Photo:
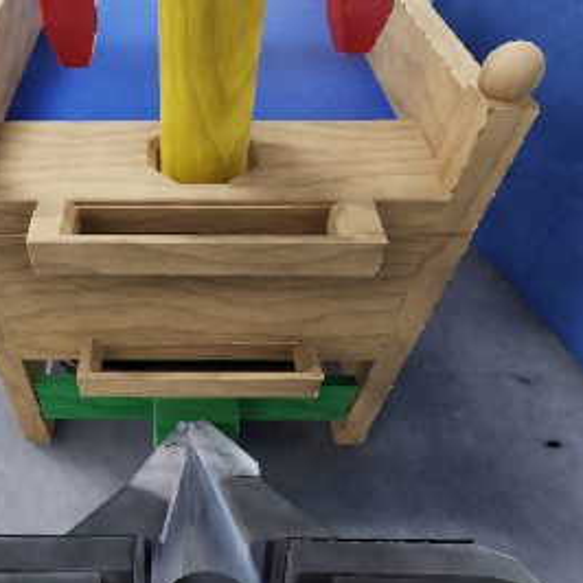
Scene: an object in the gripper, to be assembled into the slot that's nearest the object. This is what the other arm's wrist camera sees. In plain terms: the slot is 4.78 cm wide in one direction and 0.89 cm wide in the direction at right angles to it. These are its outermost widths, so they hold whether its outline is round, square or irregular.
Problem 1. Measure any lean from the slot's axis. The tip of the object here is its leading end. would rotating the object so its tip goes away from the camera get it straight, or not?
yes
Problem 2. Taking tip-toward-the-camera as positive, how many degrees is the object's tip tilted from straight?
17 degrees
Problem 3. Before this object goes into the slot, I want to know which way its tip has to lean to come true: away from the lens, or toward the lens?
Away from the lens
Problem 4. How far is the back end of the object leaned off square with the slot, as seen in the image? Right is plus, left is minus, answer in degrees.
-3°
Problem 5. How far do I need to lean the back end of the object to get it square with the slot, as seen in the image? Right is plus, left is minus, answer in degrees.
3°
